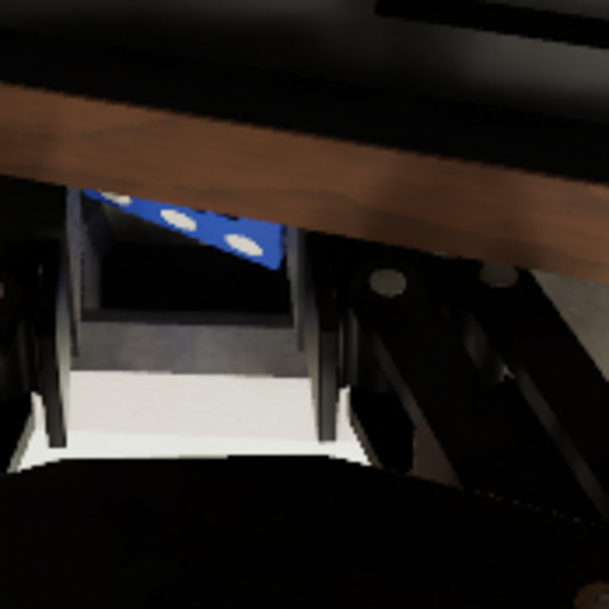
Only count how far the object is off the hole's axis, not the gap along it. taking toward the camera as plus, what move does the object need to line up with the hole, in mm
+6.5 mm

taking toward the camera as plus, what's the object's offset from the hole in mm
-6.5 mm

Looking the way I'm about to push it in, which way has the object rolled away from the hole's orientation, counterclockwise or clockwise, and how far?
Clockwise, 20°.

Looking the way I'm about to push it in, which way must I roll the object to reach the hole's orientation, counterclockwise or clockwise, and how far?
Counterclockwise, 20°.

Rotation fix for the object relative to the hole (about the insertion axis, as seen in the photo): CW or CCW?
CCW
